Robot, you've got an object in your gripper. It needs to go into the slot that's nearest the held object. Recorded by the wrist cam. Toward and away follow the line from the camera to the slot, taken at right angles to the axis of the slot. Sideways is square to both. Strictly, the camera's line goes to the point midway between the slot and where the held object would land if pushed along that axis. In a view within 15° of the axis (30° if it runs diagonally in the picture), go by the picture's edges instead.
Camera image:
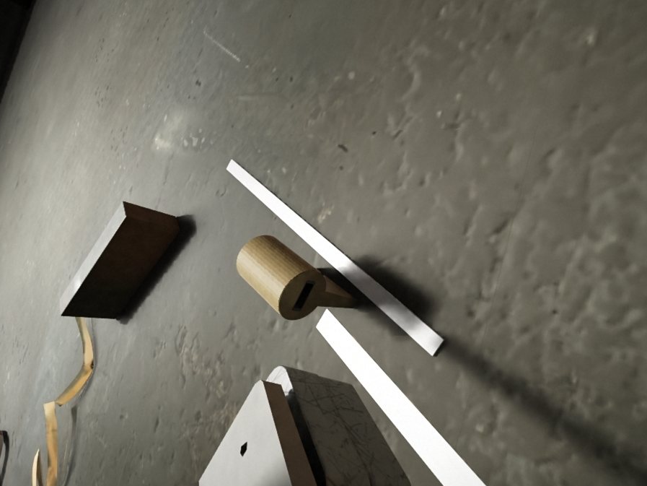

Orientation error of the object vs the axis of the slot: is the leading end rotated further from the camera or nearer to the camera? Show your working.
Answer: If it were straight, the object would be seen about 54° from end-on
It's seen about 46° from end-on
Its tail end leans 54 - 46 = 8° nearer to the camera, so its leading end points further from the camera
Answer: Further
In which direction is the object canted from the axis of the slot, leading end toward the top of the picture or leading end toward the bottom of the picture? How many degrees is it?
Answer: 5° up
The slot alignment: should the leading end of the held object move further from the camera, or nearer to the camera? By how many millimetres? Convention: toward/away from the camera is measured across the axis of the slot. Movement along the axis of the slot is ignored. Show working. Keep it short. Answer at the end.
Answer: Leading end at [322, 318], slot at [303, 296]
Gap along the axis ≈ 24.7 mm
Pushed straight in, it lands at [300, 298]
Its miss has a component of 0.5 px nearer to the camera
Scale that way ≈ 0.95 px/mm
Offset = 0.5 / 0.95 = 0.5 mm
Answer: 0.5 mm further
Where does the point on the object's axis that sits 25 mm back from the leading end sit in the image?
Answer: [342, 341]
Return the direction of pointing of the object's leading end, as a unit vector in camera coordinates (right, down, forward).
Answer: [-0.55, -0.42, 0.73]
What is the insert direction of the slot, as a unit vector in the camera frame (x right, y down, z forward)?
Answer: [-0.68, -0.43, 0.60]
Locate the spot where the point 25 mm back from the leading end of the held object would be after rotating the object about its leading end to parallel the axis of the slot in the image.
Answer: [347, 340]
